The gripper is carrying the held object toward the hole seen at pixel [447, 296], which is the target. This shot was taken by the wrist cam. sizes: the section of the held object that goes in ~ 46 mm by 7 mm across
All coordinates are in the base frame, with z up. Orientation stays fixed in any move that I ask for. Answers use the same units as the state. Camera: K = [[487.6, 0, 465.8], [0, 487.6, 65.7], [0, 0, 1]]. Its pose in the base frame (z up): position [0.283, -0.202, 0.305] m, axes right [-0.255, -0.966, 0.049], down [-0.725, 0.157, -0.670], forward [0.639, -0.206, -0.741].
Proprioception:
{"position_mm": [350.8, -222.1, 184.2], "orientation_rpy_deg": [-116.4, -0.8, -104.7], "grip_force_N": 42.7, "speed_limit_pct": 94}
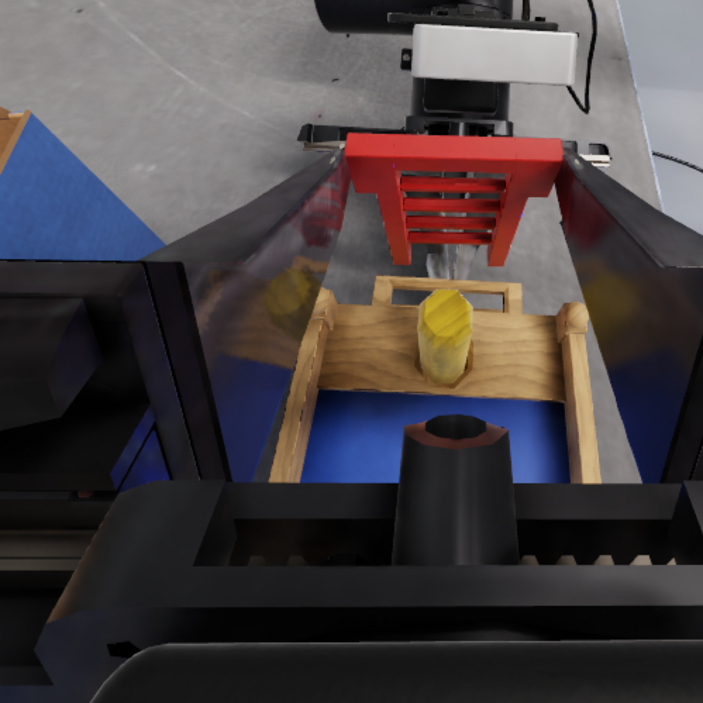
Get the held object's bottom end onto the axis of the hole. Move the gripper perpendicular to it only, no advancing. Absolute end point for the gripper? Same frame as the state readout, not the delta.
[337.6, -218.6, 184.2]

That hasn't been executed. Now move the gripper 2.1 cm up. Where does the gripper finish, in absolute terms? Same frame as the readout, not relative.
[350.8, -222.1, 205.2]
